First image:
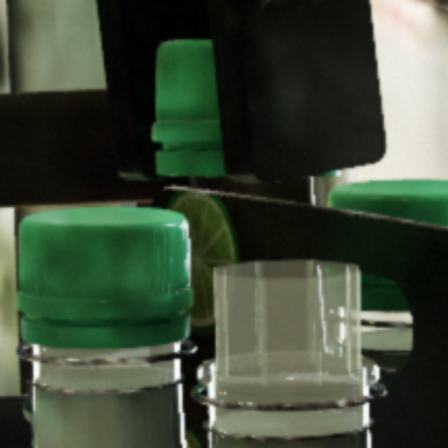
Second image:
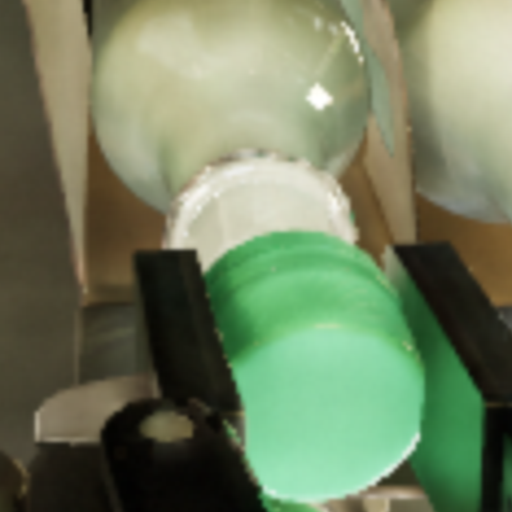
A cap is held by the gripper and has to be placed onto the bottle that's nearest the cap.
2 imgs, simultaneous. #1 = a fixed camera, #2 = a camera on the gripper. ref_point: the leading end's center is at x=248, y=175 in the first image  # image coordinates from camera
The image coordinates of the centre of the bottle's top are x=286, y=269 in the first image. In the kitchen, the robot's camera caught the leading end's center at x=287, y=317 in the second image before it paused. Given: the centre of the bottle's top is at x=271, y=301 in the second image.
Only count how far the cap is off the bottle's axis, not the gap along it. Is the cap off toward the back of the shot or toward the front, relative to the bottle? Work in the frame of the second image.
Toward the front
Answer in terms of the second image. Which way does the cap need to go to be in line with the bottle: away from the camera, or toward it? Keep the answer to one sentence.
It needs to go away from the camera.
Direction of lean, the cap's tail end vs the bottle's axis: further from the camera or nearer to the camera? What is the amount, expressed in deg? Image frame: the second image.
further, 5°
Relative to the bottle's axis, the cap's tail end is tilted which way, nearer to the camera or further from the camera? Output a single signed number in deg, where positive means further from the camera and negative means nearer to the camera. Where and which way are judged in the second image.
5
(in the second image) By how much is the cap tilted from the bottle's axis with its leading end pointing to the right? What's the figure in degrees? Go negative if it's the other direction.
-3
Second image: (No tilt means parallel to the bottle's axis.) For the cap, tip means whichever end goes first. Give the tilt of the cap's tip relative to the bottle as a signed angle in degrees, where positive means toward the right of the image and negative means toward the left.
-3°
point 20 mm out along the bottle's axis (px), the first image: x=284, y=124
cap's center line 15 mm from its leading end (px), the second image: x=311, y=398
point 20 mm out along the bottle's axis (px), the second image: x=290, y=390
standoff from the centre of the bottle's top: 13.3 mm
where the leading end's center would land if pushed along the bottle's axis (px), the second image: x=275, y=262
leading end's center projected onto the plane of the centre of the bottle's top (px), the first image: x=250, y=272
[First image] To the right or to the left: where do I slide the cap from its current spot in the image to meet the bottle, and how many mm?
To the right, 5.0 mm
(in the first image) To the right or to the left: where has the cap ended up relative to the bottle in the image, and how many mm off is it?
To the left, 5.0 mm
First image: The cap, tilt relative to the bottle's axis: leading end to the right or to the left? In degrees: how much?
left, 1°
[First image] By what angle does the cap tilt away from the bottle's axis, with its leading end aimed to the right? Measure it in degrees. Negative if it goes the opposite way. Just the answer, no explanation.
-1
